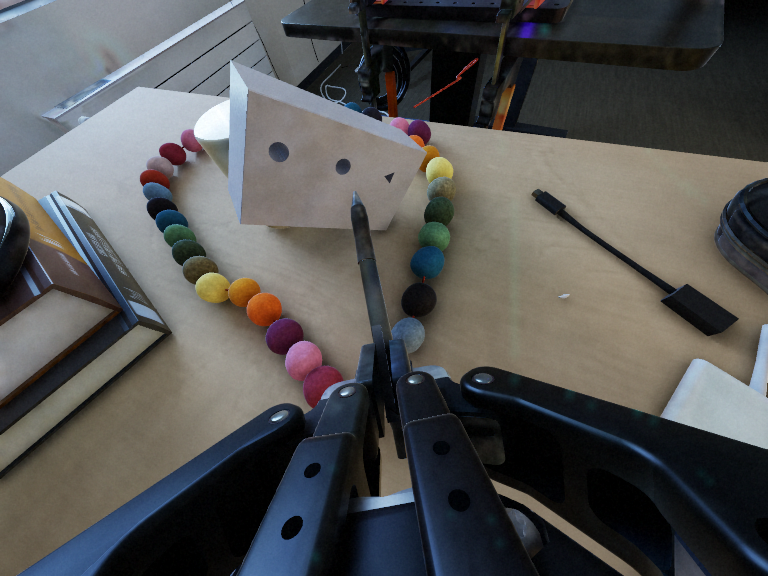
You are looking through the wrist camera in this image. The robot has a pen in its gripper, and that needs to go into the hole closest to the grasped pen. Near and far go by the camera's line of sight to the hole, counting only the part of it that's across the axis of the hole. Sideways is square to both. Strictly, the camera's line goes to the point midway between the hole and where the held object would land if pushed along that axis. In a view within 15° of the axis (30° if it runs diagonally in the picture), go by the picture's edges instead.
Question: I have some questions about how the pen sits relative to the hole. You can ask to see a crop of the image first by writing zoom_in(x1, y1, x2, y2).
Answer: zoom_in(310, 130, 420, 240)
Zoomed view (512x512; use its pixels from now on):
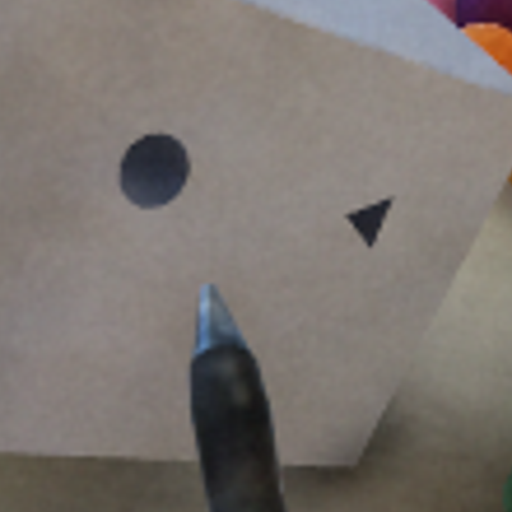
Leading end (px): [208, 289]
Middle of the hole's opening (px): [154, 171]
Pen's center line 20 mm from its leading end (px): [232, 411]
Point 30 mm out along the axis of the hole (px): [245, 288]
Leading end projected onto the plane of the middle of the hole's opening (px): [127, 181]
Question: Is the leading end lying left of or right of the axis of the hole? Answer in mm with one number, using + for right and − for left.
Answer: -4.0
